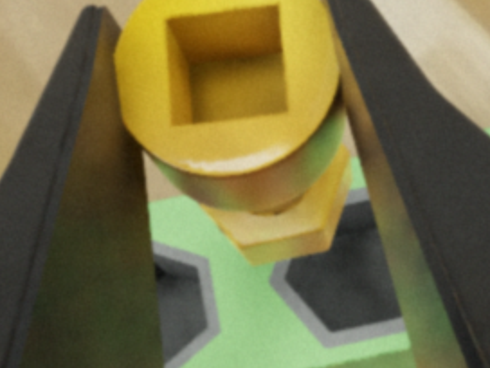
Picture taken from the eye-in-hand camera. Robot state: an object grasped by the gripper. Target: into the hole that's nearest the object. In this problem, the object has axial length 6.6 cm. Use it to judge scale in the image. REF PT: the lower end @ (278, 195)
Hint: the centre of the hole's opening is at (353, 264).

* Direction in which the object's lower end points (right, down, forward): [0.08, 0.25, 0.96]
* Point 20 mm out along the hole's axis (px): (349, 242)
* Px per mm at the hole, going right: 4.6
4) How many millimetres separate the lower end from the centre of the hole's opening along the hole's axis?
Unclear from nearly end-on: roughly 14 to 36 mm. A side view would help.
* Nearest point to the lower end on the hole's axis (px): (347, 227)
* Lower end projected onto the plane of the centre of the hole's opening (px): (294, 235)
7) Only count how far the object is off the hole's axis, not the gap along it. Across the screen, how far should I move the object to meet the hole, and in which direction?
13.0 mm to the right
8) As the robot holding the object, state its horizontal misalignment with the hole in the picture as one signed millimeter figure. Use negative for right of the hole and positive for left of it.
+13.0 mm
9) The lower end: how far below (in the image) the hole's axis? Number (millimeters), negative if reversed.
-6.6
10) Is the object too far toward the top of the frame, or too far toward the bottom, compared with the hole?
Too far toward the top
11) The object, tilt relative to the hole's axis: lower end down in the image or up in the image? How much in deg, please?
Up, 2°
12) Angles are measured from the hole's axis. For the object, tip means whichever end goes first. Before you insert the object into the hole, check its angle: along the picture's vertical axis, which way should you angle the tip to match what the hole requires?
Down
